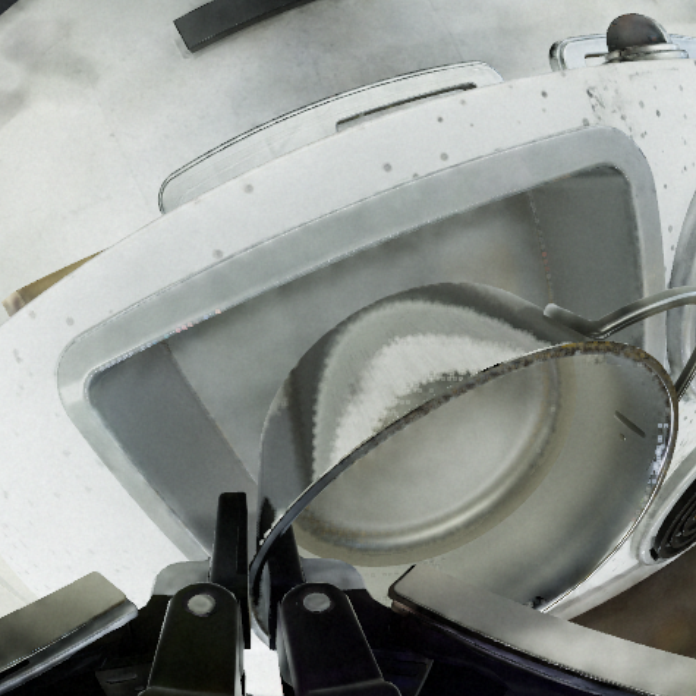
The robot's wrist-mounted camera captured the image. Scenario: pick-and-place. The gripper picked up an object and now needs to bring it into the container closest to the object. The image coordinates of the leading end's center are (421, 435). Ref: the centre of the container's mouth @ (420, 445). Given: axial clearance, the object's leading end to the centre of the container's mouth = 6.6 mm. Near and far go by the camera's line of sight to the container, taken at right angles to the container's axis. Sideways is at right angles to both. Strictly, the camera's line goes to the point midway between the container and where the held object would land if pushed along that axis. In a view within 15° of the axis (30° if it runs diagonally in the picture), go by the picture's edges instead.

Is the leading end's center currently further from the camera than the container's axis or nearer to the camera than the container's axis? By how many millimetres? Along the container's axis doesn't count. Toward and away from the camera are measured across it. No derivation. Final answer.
nearer, 10 mm

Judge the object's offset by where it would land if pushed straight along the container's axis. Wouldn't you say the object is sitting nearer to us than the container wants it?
Yes

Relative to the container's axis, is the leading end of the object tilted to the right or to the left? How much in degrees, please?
left, 5.4 degrees

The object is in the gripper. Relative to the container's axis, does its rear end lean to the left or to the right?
right

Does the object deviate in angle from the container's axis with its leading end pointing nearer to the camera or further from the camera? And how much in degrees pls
nearer, 4.0 degrees

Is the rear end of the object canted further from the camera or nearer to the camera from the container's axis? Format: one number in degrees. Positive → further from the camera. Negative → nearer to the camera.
4.0
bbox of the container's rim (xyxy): [73, 158, 633, 603]
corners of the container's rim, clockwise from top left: (73, 383), (625, 158), (633, 467), (257, 603)
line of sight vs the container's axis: 41.0 degrees
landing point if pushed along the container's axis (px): (417, 424)
